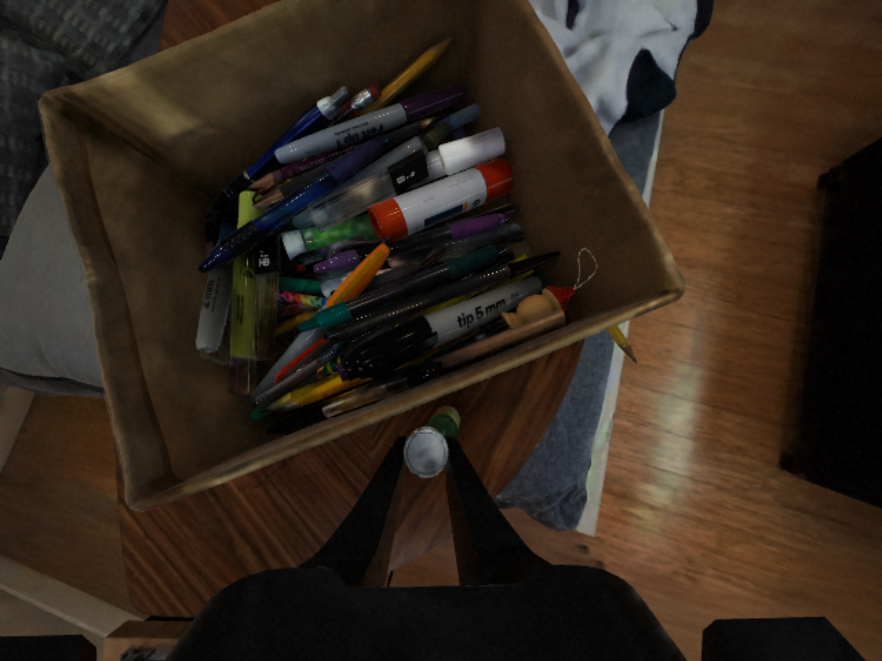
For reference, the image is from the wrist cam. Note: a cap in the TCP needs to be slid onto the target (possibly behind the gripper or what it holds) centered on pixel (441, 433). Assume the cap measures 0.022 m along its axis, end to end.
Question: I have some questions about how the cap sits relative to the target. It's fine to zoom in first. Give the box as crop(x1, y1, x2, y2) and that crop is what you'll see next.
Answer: crop(340, 380, 480, 520)
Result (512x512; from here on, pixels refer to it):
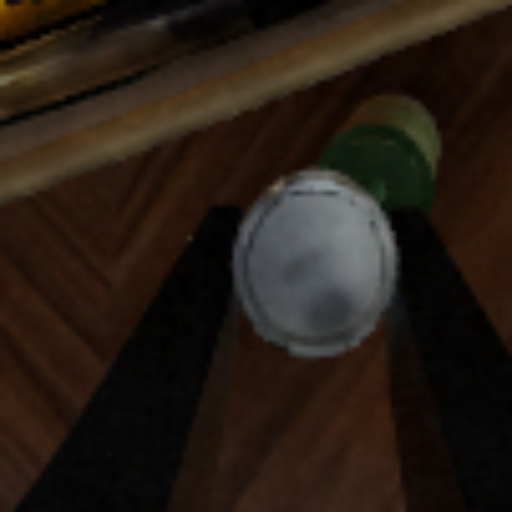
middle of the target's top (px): [370, 194]
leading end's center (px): [316, 242]
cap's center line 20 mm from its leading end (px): [318, 267]
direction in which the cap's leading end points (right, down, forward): [-0.06, 0.25, 0.97]

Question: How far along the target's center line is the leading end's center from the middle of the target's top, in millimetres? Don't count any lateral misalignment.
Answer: Hard to tell from nearly end-on: roughly 1 to 18 mm. A look from the side would settle it.
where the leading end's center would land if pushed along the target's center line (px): [327, 214]
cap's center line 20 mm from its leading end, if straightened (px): [296, 291]

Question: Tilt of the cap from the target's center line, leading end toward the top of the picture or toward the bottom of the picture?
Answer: down

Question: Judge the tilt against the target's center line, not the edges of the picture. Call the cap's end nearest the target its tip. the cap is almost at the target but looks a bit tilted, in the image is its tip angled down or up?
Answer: its tip is angled down.

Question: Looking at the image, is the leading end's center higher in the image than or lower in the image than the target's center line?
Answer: lower

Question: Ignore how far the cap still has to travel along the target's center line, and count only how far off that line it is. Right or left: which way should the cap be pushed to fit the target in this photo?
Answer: It should be pushed to the right.

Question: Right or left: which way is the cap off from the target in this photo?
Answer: It's off to the left.

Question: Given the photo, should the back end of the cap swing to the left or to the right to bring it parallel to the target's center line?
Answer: left
